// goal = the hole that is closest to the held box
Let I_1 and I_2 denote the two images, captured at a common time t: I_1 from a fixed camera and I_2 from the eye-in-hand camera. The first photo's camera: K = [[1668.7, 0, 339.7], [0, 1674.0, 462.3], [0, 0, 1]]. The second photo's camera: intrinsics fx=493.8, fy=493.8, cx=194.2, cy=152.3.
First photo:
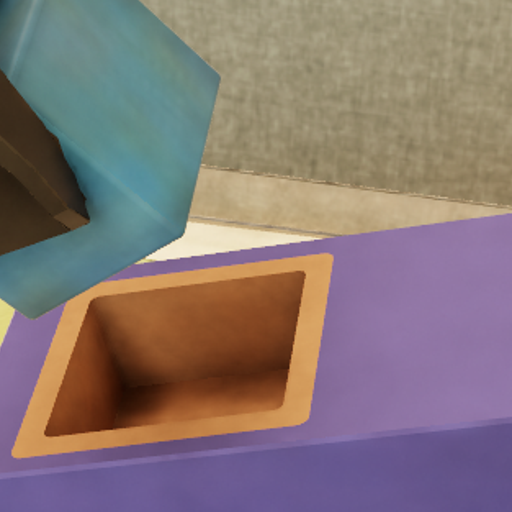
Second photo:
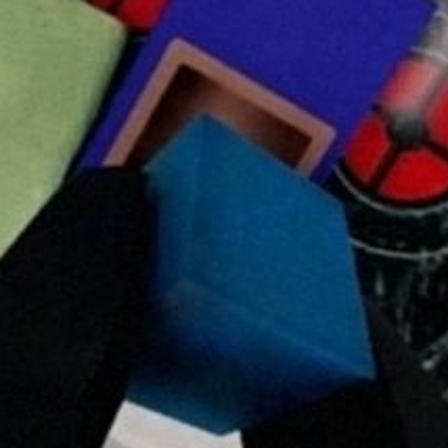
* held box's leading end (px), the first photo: (128, 199)
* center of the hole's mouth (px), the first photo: (180, 350)
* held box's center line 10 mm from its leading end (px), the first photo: (72, 154)
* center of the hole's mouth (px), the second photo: (209, 167)
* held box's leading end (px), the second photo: (217, 205)
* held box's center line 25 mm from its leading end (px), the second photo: (208, 345)
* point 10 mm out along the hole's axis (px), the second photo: (211, 179)
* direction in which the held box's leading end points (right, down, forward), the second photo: [0.08, -0.67, 0.74]
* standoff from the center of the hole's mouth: 26 mm
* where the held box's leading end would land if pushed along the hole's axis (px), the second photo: (211, 168)
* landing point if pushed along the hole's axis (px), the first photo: (179, 352)
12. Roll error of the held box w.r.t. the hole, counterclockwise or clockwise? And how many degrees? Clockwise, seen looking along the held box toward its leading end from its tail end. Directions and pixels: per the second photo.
clockwise, 9°
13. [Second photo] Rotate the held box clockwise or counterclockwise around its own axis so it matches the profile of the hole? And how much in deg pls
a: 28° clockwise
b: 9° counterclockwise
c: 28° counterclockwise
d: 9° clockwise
b
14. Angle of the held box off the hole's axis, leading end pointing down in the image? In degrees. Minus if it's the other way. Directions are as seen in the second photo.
-29
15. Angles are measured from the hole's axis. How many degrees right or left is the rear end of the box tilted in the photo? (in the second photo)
5° left.
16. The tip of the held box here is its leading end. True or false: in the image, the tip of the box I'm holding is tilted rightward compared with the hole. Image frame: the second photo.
True
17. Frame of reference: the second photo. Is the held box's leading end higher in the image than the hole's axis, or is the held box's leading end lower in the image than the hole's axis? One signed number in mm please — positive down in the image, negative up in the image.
0
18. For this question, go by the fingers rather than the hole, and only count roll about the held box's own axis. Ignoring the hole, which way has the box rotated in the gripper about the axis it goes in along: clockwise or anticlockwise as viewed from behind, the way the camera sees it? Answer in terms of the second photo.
clockwise
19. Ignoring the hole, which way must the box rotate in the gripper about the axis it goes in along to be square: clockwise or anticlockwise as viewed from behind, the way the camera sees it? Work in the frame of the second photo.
anticlockwise
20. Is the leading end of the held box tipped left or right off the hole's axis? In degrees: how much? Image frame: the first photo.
right, 30°
